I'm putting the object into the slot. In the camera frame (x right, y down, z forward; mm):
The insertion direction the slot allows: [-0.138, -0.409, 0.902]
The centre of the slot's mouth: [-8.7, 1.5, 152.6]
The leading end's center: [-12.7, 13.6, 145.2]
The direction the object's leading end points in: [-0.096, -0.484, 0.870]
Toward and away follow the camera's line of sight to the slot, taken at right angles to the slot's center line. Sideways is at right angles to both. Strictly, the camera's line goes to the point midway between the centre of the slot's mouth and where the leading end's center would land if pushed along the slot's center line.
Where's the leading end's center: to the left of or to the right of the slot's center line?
left
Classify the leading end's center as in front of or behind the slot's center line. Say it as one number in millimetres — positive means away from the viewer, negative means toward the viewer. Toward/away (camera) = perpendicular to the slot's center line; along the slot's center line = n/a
7.3
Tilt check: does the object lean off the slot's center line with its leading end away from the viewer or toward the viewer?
toward
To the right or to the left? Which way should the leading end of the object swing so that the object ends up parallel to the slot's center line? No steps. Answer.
left
